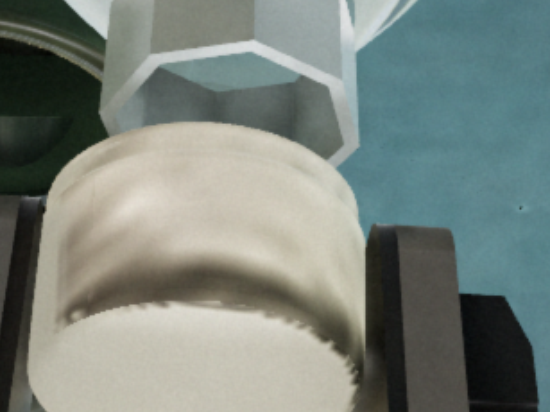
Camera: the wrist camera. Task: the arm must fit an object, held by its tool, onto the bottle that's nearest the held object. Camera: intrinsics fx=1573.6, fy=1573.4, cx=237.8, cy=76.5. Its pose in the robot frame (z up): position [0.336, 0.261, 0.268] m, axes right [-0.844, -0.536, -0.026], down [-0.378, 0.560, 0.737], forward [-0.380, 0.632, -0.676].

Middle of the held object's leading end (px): (202, 215)
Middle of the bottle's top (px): (230, 130)
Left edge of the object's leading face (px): (46, 210)
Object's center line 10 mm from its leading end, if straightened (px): (198, 302)
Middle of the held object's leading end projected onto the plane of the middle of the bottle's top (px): (205, 155)
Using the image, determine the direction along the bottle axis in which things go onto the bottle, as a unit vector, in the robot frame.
[0.00, 0.00, -1.00]
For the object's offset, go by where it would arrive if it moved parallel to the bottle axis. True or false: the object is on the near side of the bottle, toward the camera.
False
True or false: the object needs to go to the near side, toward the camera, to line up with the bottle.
True
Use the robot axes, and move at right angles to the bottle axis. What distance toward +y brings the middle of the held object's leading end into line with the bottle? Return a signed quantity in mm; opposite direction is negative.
-5
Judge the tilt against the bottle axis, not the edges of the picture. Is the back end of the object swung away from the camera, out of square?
Yes
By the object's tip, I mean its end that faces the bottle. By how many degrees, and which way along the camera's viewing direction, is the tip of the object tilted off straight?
2.6° toward the camera
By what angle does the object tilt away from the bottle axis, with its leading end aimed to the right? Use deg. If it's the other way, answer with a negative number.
-0.5
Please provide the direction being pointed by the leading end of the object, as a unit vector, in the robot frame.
[0.03, -0.04, -1.00]
